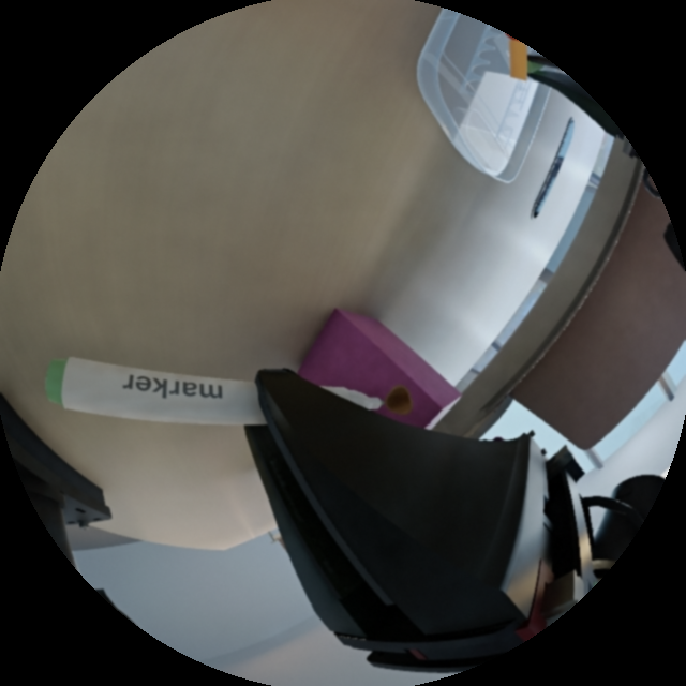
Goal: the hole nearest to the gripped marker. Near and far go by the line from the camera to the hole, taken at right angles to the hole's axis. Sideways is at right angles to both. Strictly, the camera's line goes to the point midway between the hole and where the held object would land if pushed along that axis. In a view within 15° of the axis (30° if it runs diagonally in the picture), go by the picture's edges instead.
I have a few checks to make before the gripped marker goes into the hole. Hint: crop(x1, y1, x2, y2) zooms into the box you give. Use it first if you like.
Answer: crop(340, 350, 450, 460)
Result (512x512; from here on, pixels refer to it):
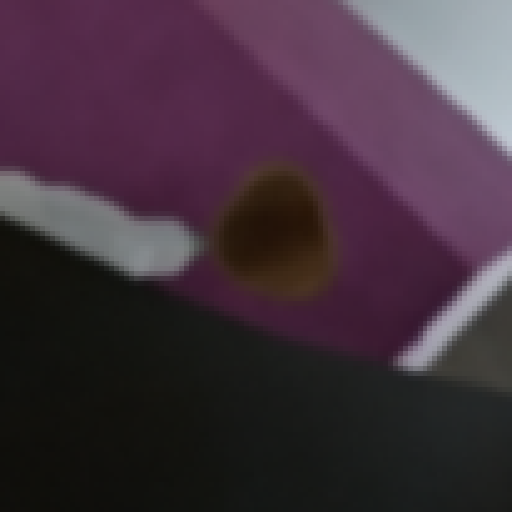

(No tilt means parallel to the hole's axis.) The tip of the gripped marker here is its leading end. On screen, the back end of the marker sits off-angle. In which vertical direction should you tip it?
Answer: Down

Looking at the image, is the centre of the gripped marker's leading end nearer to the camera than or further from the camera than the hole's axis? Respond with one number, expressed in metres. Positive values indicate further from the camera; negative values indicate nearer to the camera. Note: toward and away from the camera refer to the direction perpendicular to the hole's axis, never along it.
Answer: +0.0006

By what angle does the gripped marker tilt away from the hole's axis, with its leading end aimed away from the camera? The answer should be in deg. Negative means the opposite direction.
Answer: -7

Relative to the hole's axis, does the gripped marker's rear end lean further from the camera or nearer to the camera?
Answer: Further

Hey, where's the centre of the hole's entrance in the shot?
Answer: [274, 235]

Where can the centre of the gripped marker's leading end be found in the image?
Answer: [203, 244]

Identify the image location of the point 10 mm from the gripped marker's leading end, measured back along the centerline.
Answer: [135, 248]

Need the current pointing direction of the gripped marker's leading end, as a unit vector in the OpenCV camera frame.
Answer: [0.73, 0.15, 0.66]

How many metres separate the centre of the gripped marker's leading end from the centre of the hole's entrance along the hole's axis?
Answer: 0.0143 m

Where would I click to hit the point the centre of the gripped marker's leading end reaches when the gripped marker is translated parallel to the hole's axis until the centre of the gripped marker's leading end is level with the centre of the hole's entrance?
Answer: [266, 225]
